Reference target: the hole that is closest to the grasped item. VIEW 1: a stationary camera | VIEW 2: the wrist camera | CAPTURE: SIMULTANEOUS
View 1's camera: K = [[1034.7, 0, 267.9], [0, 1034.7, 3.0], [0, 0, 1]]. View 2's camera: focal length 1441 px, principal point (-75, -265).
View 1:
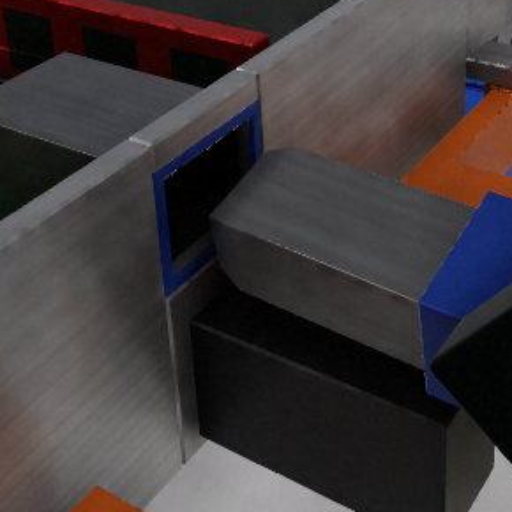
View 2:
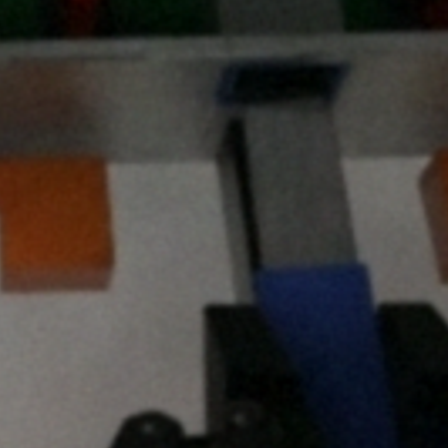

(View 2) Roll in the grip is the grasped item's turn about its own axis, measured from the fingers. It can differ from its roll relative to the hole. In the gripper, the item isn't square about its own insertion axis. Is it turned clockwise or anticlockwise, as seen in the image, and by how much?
anticlockwise, 14°
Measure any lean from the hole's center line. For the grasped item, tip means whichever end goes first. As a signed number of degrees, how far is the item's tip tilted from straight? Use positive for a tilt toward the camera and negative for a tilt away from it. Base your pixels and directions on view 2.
+2°
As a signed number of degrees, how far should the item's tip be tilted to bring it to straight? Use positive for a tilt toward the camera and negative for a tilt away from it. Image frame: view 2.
-2°
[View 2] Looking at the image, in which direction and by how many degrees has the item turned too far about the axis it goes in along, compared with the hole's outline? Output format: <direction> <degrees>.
counterclockwise 13
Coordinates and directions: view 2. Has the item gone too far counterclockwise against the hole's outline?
Yes
